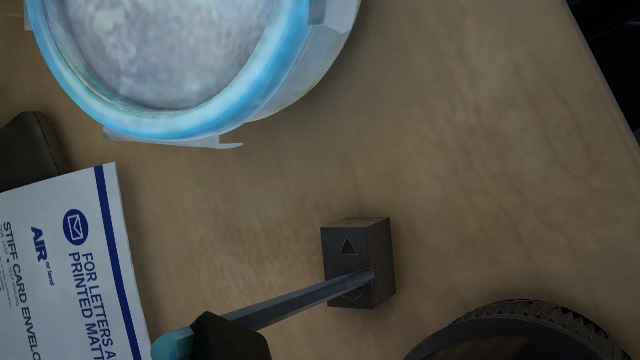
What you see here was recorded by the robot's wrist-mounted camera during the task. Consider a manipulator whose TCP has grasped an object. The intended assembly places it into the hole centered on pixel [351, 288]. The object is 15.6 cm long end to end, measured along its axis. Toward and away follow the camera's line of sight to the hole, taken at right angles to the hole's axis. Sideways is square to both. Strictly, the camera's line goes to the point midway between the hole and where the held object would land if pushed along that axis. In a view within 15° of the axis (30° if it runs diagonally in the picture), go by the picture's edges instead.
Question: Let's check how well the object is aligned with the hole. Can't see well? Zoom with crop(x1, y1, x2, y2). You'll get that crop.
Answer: crop(340, 230, 440, 330)
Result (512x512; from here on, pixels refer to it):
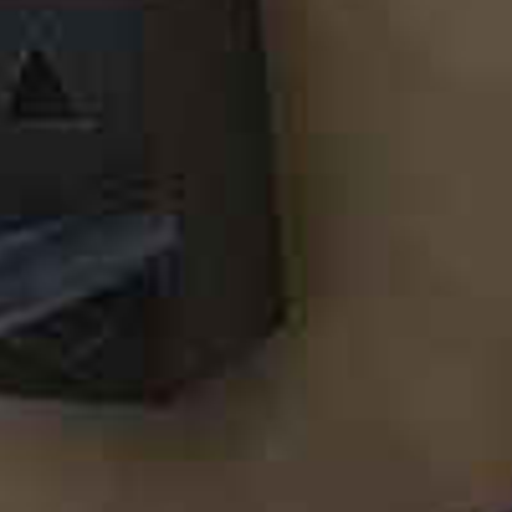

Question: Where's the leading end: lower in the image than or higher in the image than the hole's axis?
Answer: higher

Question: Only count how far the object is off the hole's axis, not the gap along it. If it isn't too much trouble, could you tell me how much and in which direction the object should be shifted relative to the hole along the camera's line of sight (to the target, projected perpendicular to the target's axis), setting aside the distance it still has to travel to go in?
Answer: 12 mm away from the camera

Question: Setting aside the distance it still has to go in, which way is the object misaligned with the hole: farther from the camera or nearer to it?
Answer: Nearer

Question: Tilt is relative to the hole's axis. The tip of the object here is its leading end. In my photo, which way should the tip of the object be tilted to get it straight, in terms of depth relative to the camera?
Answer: Toward the camera

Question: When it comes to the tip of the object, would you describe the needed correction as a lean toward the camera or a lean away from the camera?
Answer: Toward

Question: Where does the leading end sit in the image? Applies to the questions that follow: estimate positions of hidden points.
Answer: (144, 231)

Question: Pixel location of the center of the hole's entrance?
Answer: (59, 299)

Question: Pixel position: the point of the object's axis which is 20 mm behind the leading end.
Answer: (74, 257)

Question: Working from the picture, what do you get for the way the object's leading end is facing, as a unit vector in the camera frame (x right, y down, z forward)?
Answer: [0.37, 0.04, 0.93]

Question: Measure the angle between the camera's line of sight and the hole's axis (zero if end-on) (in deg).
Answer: 31

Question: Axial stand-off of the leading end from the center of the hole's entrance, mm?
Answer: 1 mm

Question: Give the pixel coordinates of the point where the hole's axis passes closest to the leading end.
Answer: (54, 302)

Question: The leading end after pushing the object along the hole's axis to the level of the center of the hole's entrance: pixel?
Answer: (149, 228)

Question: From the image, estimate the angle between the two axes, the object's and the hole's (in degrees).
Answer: 12
